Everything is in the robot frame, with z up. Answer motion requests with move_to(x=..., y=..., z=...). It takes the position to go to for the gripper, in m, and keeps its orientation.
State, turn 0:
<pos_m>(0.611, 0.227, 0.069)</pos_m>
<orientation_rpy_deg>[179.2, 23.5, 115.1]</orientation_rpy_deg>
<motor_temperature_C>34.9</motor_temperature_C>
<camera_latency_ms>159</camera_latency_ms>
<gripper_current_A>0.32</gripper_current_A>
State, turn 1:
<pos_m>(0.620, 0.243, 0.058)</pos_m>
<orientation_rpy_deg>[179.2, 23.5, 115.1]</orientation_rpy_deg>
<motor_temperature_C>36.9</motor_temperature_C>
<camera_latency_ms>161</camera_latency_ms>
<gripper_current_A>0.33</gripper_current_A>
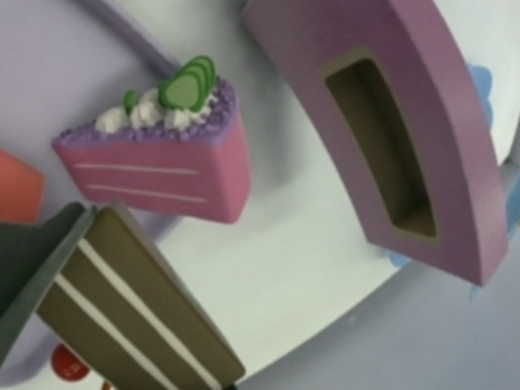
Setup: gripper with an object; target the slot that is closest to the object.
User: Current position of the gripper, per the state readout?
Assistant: (0.620, 0.243, 0.058)

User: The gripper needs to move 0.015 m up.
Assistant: move_to(x=0.620, y=0.243, z=0.073)
